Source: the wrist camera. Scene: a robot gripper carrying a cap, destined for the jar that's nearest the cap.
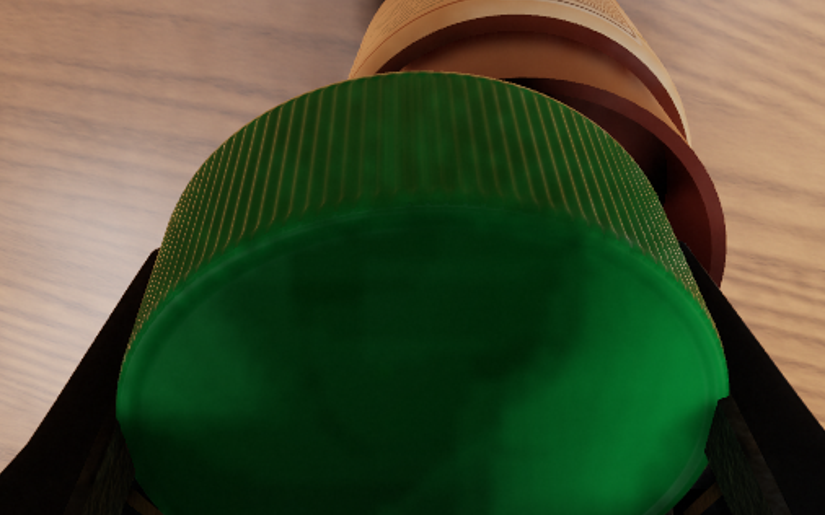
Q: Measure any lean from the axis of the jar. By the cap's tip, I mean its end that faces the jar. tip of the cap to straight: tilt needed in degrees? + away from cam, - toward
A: +7°

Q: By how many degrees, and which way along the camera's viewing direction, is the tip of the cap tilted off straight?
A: 7° toward the camera

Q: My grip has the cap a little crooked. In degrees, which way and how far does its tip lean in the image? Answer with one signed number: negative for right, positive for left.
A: 4°

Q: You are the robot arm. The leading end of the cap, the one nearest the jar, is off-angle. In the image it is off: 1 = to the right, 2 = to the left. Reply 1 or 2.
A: 2

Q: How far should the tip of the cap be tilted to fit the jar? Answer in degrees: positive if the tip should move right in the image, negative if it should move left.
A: +4°

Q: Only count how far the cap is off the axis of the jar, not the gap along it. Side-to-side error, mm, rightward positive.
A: -14 mm

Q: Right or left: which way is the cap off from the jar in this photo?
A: It's off to the left.

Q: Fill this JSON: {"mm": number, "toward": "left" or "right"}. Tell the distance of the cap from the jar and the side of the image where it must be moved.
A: {"mm": 14, "toward": "right"}

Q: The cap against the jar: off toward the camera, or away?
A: toward the camera

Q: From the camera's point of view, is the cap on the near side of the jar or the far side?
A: The near side.

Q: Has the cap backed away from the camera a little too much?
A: No
